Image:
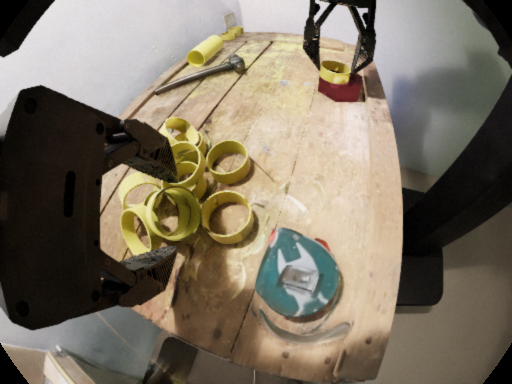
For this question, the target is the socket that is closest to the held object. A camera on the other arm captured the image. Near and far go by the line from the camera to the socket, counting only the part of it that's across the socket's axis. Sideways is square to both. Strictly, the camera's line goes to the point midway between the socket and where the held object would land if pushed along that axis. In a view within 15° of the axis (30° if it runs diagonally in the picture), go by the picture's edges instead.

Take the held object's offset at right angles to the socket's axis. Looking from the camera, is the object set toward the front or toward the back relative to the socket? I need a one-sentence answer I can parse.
It is set toward the front.

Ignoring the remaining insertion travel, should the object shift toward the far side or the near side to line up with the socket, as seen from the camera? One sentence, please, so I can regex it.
It should shift toward the far side.

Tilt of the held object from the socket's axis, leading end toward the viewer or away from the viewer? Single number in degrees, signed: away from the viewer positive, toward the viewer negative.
3.2

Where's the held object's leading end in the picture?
[334, 76]

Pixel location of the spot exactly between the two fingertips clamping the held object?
[334, 76]

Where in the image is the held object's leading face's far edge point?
[335, 70]

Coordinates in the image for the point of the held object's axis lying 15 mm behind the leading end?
[335, 69]

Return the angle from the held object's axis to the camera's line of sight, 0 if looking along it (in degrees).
61.7

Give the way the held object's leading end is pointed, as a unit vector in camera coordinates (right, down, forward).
[0.08, 0.46, 0.88]

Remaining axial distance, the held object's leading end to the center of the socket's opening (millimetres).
4.5 mm

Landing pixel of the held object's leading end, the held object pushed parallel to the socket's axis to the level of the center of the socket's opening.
[333, 78]
